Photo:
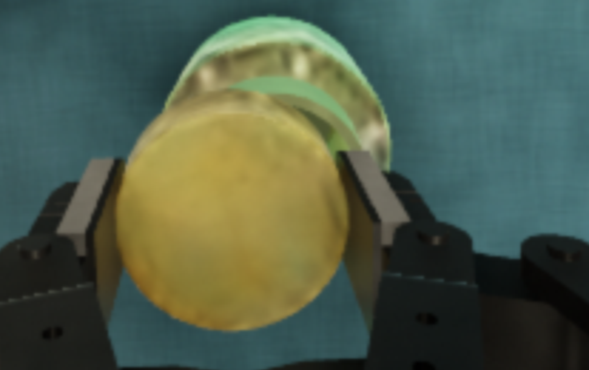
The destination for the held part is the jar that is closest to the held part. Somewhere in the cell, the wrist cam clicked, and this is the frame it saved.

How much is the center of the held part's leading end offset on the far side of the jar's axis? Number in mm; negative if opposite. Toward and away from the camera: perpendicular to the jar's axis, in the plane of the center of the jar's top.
0.9
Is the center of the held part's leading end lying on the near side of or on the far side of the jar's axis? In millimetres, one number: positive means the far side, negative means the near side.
0.9
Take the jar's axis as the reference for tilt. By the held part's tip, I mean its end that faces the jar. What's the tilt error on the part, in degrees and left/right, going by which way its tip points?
4° left
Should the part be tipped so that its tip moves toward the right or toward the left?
Its tip should move toward the right.
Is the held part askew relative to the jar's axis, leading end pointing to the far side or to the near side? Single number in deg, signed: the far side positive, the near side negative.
0
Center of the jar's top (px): [274, 183]
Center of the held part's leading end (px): [230, 191]
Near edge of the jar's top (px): [277, 92]
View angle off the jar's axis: 25°
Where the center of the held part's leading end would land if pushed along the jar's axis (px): [231, 185]
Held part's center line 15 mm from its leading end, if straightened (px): [227, 225]
